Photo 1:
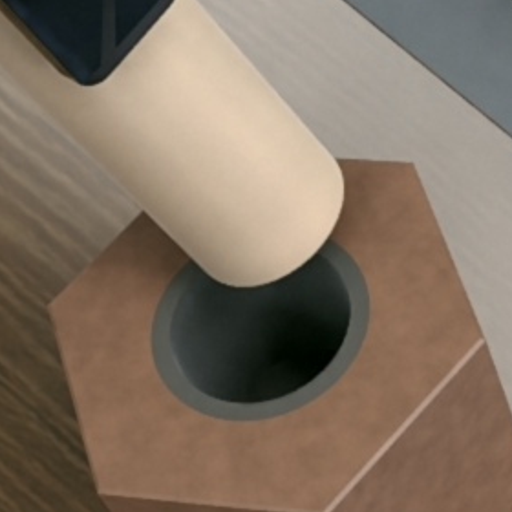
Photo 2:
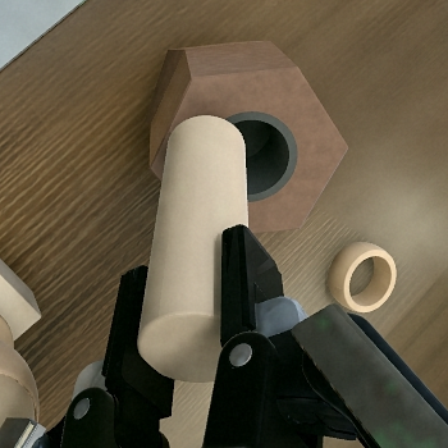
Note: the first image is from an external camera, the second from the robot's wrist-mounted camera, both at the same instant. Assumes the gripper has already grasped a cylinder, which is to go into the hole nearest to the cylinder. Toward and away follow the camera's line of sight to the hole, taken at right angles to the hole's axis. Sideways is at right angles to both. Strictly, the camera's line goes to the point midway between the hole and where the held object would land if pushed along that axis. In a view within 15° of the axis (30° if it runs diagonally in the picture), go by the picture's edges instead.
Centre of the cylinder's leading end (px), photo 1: (271, 216)
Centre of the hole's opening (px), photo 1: (259, 320)
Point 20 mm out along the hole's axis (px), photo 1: (227, 258)
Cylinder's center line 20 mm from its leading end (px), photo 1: (211, 151)
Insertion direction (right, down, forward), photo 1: [0.19, 0.54, 0.82]
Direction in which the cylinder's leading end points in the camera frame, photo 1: [0.44, 0.53, 0.72]
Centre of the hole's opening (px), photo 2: (249, 158)
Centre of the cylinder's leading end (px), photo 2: (206, 147)
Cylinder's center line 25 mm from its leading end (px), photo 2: (203, 188)
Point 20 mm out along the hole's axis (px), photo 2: (257, 178)
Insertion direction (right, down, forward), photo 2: [-0.04, -0.39, 0.92]
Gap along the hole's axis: 4.1 mm
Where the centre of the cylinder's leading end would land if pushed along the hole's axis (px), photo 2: (205, 143)
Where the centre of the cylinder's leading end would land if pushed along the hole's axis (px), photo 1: (277, 229)

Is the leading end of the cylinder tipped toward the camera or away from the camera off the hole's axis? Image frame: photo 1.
Toward

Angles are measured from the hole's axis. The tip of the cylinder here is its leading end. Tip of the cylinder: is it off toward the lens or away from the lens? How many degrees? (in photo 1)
Toward the lens, 9°

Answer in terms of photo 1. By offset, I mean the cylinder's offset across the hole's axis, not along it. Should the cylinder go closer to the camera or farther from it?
Closer

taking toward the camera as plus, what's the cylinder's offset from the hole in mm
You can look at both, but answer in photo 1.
-15.7 mm

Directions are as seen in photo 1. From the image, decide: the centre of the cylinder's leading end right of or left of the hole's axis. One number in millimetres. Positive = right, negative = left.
+9.7

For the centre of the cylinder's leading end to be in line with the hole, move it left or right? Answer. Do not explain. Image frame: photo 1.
Left

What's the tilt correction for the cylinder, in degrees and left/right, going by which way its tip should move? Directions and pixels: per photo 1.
13° left

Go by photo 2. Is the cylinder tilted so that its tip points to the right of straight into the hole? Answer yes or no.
yes
